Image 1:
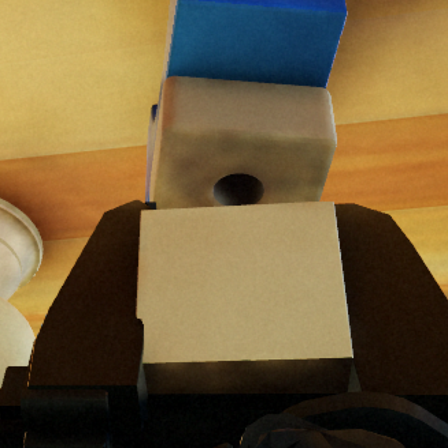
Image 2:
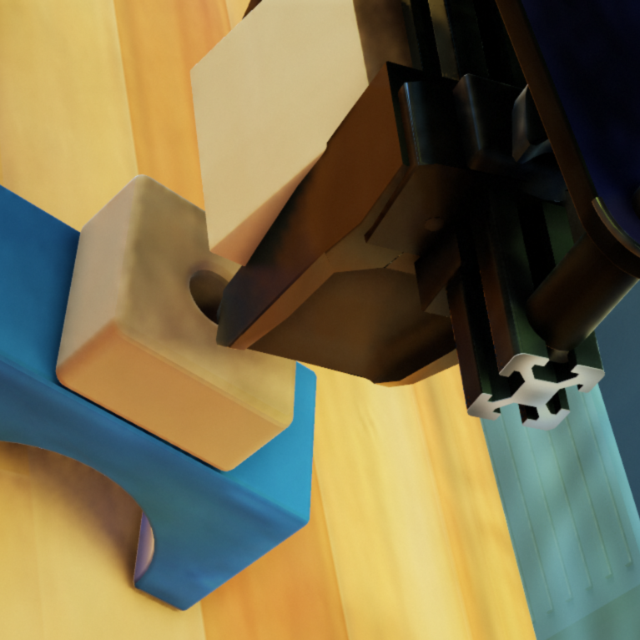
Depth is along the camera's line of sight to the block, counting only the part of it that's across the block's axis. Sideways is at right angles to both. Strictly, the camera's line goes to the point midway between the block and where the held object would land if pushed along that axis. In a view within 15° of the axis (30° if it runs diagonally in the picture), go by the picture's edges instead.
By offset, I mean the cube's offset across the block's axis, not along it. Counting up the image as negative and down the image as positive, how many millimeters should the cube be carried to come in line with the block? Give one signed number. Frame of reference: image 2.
+3.2 mm

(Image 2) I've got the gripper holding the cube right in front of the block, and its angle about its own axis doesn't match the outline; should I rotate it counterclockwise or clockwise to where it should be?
Rotate it 11° clockwise.

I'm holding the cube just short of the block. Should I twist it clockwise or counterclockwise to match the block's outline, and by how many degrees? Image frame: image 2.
Clockwise, 11 degrees.

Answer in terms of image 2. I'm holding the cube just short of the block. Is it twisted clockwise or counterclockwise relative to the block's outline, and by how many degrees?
Counterclockwise, 11 degrees.

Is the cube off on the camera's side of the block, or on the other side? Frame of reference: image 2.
the camera's side

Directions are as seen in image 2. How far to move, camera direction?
2.9 mm away from the camera.
